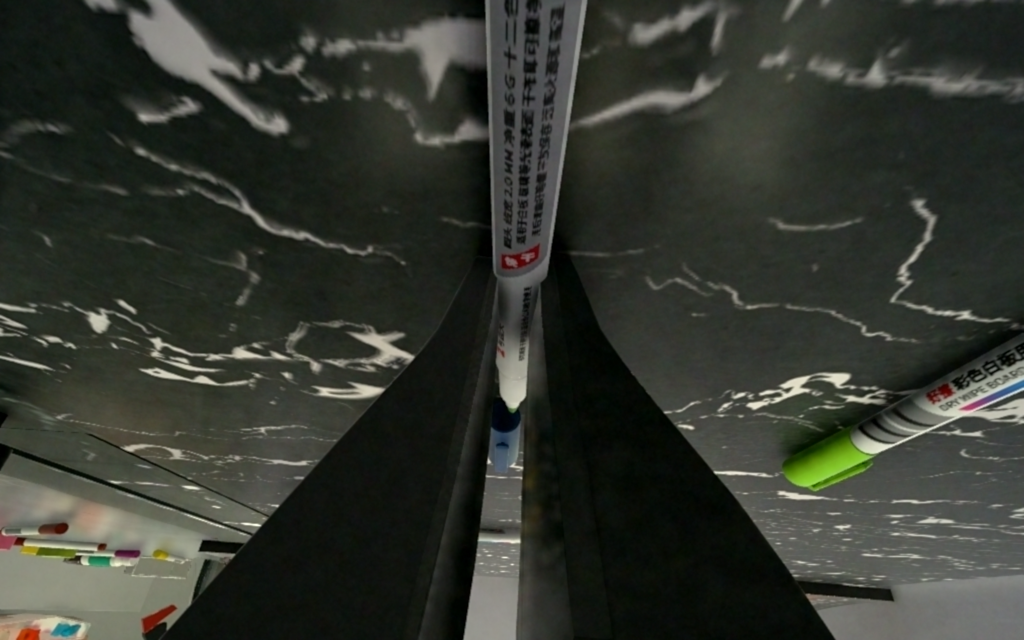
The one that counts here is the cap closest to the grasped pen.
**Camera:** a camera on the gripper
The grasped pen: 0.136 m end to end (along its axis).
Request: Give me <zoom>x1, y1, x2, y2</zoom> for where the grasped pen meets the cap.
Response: <zoom>450, 370, 550, 470</zoom>
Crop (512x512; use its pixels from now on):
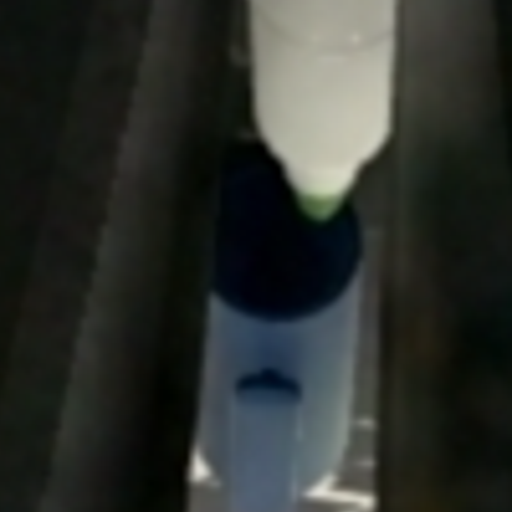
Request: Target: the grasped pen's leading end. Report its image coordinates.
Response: (318, 209)
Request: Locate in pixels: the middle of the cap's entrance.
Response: (278, 241)
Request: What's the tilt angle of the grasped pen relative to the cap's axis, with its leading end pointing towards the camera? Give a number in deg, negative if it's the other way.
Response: -1
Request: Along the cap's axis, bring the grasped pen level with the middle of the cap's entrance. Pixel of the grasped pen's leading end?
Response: (318, 216)
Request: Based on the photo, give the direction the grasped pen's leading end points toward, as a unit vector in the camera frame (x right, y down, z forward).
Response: [-0.02, 0.51, 0.86]
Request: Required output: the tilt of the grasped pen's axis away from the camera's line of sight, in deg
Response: 20
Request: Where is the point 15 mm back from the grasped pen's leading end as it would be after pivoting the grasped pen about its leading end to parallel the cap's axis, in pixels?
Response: (326, 113)
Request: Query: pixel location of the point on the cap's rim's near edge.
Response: (274, 311)
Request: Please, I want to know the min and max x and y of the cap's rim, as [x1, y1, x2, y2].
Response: [206, 172, 351, 311]
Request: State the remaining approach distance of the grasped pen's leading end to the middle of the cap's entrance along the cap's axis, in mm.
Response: 1 mm
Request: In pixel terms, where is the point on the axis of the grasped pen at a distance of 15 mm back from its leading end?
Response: (323, 119)
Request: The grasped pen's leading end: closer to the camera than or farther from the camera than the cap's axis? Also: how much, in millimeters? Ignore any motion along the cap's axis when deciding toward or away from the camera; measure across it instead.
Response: 2 mm farther
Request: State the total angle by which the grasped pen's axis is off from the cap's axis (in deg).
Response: 2
